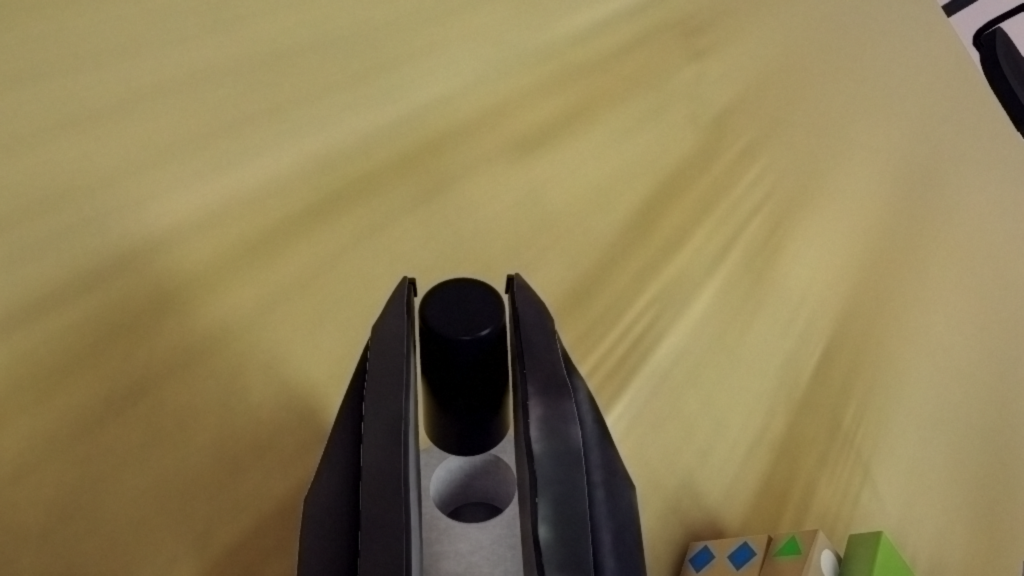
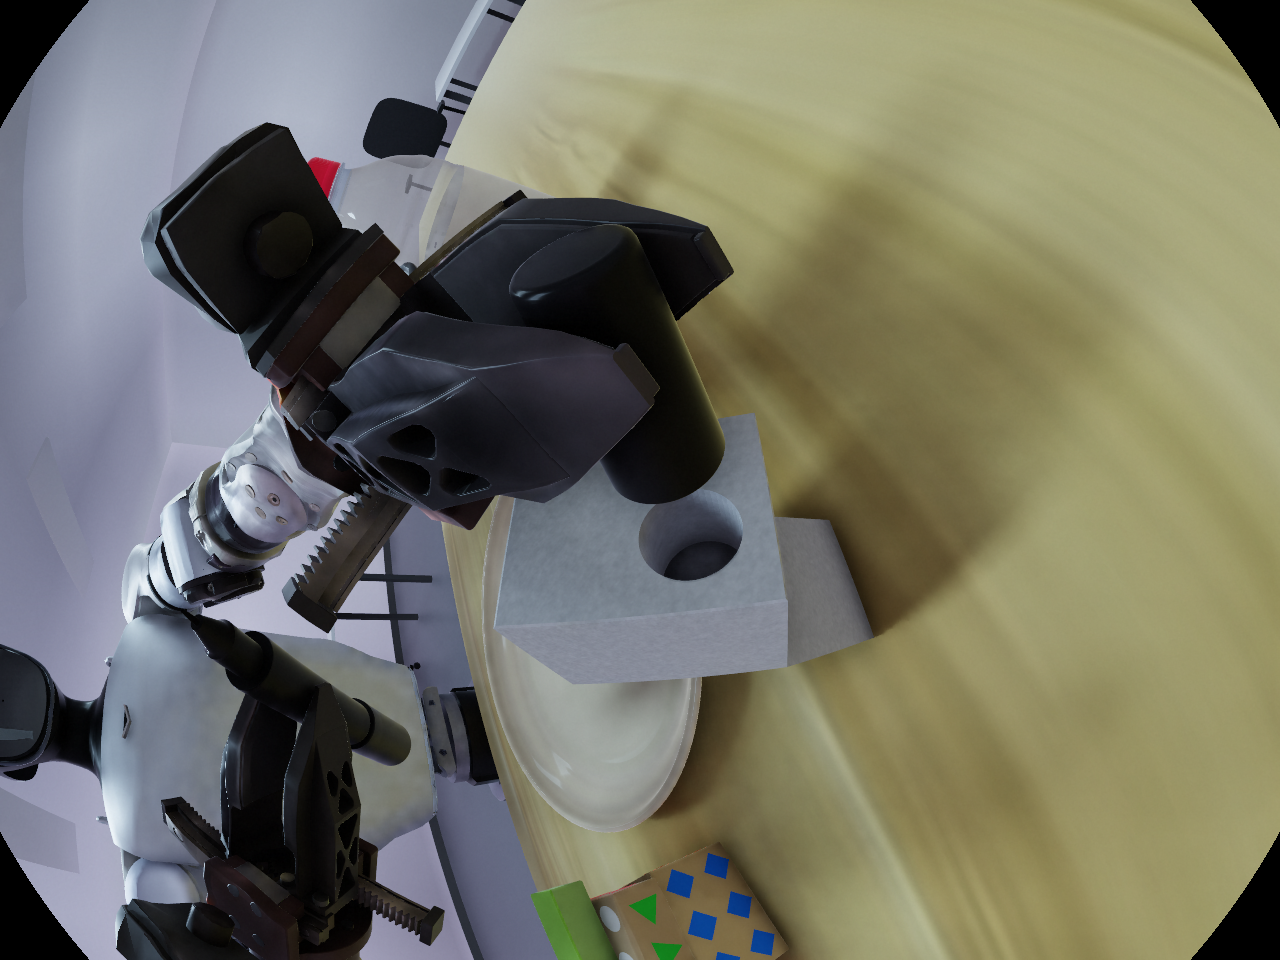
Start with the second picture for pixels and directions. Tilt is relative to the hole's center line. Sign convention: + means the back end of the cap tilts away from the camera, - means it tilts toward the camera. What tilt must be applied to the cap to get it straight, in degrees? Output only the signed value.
-4

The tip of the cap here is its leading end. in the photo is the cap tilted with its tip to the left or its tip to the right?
right

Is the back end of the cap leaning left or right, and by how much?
Left, 5°
